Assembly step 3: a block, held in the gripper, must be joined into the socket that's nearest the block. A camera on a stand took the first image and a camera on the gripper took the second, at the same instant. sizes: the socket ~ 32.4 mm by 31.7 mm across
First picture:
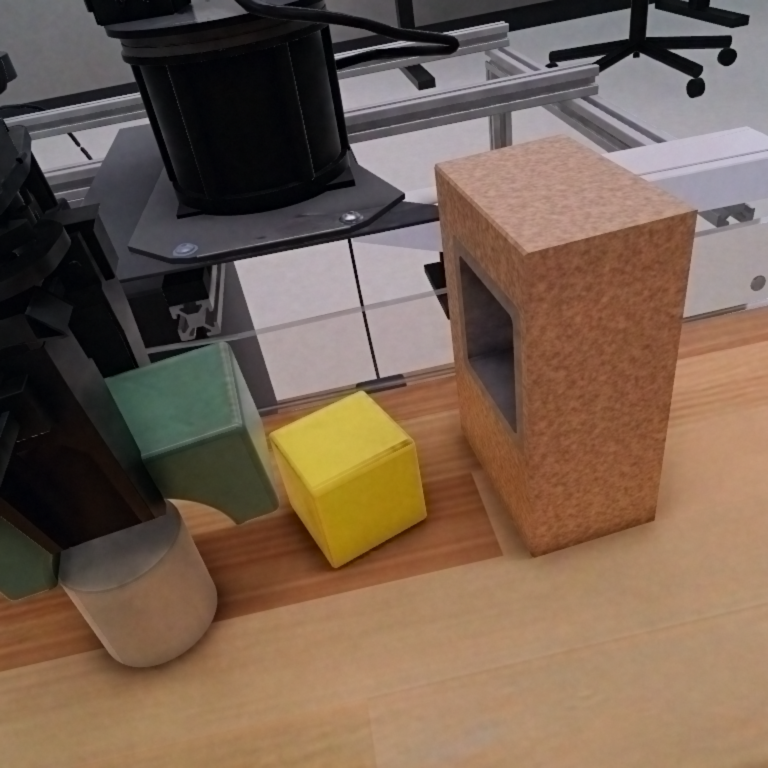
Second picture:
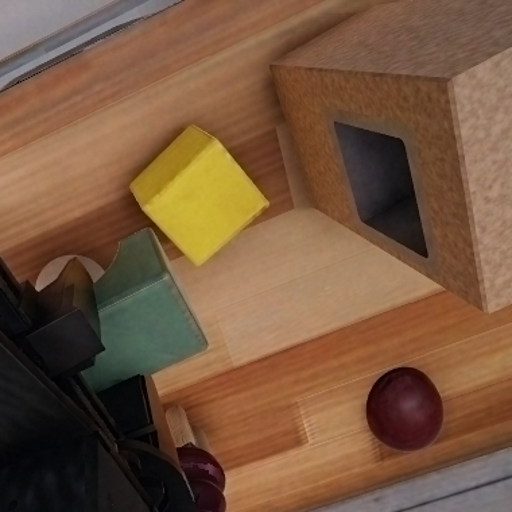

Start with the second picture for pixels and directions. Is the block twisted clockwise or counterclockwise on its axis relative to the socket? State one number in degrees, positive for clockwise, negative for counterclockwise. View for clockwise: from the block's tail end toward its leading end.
6.2

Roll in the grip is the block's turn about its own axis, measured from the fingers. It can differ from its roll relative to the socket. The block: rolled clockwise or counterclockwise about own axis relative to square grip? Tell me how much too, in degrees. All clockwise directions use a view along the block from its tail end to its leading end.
clockwise, 8.3°

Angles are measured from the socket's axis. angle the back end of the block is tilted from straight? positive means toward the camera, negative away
-2.8°

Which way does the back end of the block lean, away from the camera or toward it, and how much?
Away from the camera, 2.8 degrees.

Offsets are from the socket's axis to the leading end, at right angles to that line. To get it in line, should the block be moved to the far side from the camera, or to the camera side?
To the camera side, 4 mm.

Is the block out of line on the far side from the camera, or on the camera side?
On the far side from the camera, 4 mm.

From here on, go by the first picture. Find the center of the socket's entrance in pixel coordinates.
(487, 343)

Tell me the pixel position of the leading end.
(255, 423)

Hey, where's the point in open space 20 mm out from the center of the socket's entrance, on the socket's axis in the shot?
(405, 365)

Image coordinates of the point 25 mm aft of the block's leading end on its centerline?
(146, 459)

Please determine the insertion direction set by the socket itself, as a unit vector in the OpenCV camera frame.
[0.96, -0.26, 0.11]

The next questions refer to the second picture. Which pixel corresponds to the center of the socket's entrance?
(378, 186)

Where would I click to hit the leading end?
(180, 285)

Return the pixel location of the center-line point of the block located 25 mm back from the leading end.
(104, 322)

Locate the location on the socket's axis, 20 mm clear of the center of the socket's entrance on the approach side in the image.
(304, 224)

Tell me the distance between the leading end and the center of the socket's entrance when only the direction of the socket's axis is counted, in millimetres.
56 mm

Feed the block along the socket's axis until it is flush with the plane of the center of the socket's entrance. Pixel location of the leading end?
(371, 188)

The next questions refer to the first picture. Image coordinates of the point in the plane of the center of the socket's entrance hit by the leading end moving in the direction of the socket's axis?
(490, 359)
